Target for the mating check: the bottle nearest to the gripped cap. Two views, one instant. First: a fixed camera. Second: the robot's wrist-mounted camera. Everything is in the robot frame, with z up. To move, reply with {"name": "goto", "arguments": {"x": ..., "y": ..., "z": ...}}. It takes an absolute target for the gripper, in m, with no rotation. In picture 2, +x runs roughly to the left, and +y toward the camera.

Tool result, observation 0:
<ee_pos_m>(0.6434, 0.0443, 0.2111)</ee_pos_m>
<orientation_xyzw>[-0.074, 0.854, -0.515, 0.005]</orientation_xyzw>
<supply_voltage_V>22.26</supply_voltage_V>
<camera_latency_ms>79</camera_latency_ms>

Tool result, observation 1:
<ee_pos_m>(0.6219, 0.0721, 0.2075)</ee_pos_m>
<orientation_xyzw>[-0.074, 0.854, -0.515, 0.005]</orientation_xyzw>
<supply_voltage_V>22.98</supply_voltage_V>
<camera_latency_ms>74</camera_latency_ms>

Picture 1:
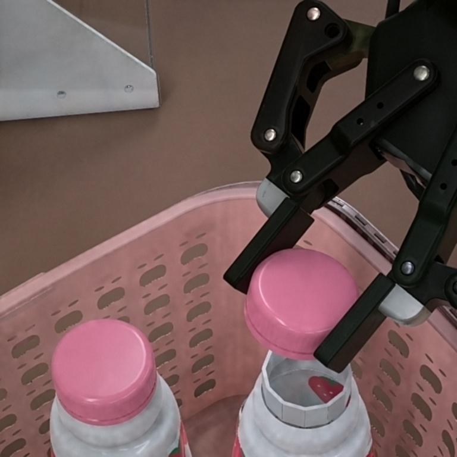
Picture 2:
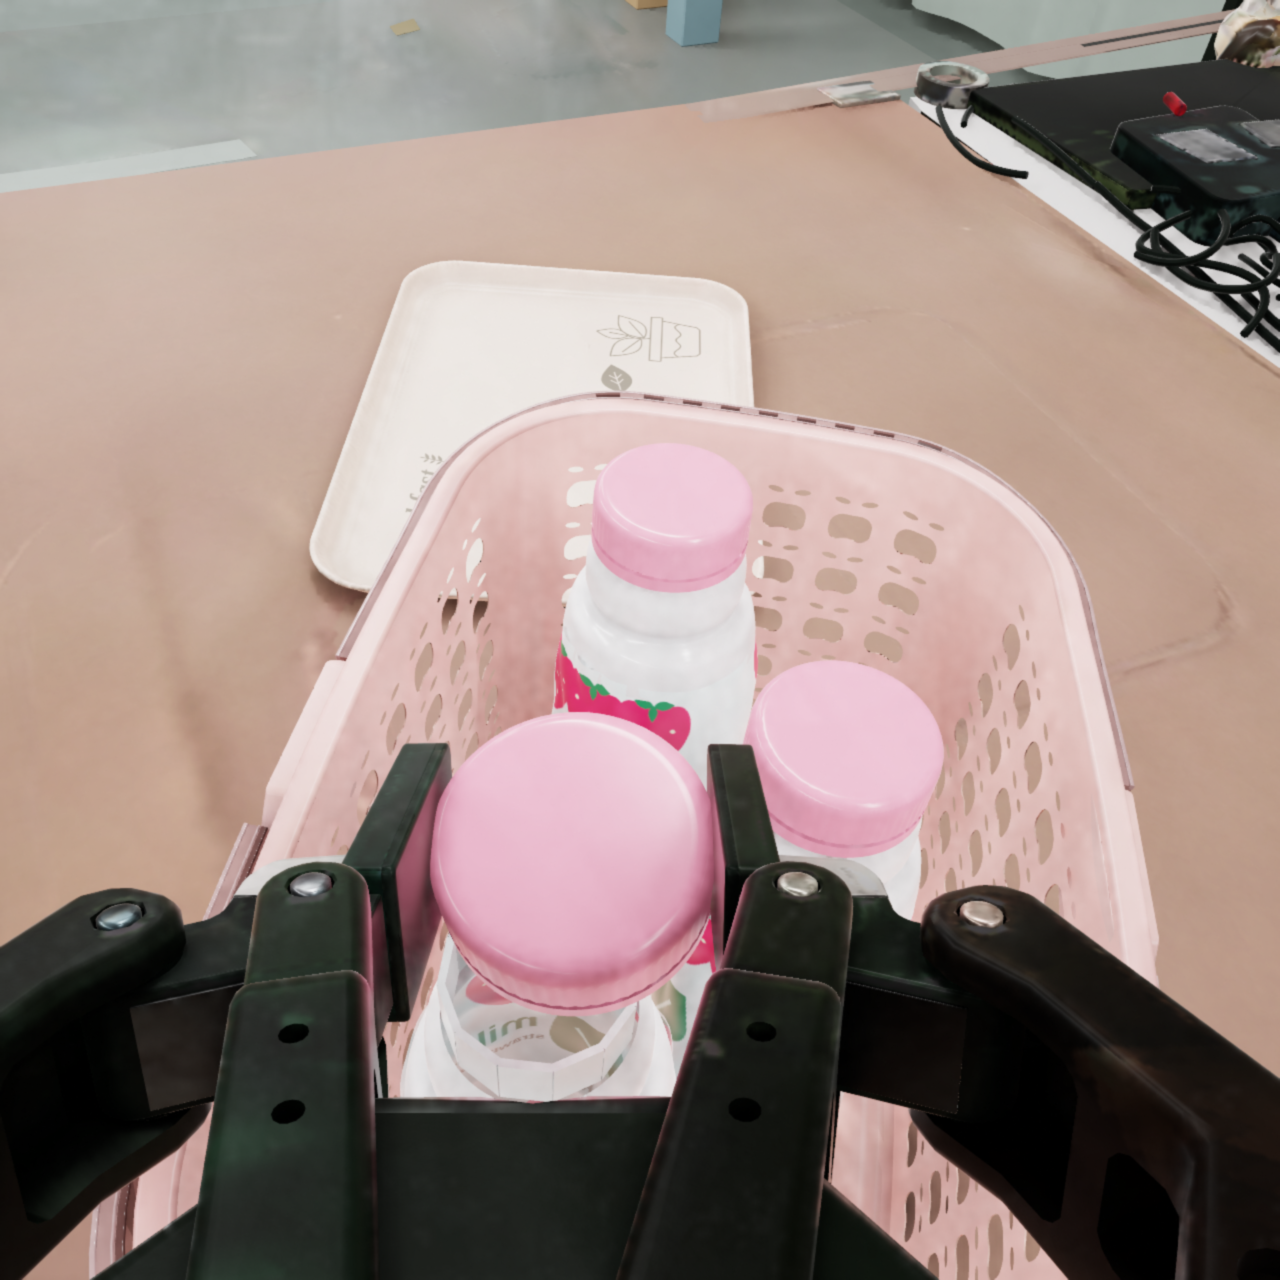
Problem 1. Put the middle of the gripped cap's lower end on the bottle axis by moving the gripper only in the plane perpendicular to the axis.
{"name": "goto", "arguments": {"x": 0.6279, "y": 0.0723, "z": 0.2075}}
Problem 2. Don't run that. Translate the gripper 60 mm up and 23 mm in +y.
{"name": "goto", "arguments": {"x": 0.6219, "y": 0.0951, "z": 0.2675}}
